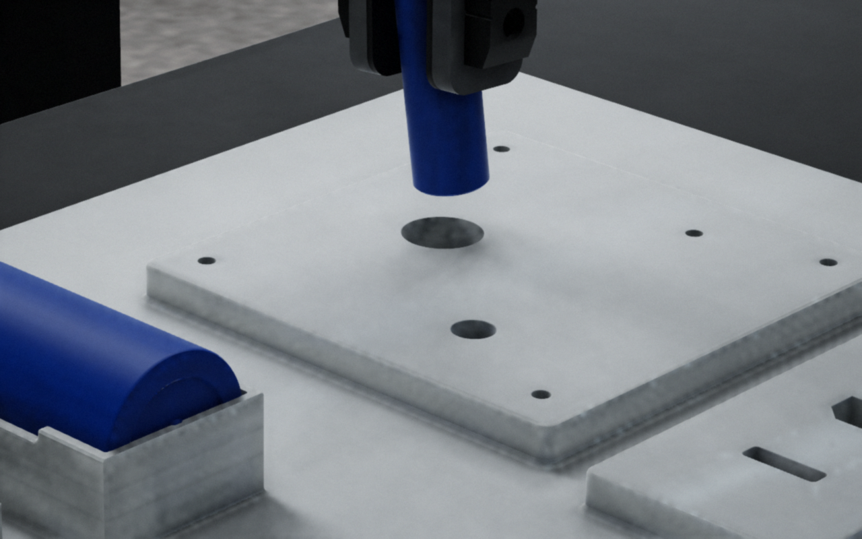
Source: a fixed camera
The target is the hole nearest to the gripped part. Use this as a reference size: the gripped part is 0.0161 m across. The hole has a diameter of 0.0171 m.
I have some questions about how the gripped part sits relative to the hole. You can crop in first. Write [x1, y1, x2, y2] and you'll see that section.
[310, 40, 570, 300]
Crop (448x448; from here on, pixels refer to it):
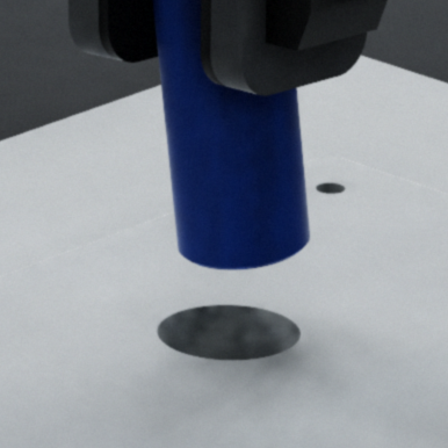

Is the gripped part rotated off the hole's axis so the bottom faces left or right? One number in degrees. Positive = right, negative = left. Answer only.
6.3

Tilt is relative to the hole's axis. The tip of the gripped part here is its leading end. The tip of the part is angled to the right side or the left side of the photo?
It is angled to the right side.

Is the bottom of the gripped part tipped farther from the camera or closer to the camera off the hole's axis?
farther

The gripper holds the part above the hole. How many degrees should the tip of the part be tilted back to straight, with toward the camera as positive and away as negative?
+1.6°

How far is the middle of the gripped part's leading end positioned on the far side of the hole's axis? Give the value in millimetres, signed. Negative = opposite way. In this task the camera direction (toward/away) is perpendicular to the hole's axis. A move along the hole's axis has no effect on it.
3.2

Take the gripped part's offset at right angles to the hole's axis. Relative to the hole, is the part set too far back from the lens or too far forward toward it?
Too far back from the lens, 3.2 mm.

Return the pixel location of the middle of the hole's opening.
[228, 331]

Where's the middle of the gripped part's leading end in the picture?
[244, 244]

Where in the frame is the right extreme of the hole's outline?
[300, 333]

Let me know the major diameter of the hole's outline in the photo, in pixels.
140

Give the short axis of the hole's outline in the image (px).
54

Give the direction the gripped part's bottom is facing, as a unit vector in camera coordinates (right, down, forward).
[0.09, 0.91, 0.42]

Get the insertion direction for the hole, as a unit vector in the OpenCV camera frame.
[-0.02, 0.92, 0.39]

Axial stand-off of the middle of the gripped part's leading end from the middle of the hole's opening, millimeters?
10.1 mm

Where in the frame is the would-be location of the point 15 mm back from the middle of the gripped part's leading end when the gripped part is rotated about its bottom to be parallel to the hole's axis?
[246, 128]

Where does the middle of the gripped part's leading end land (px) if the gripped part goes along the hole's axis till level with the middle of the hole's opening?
[242, 321]
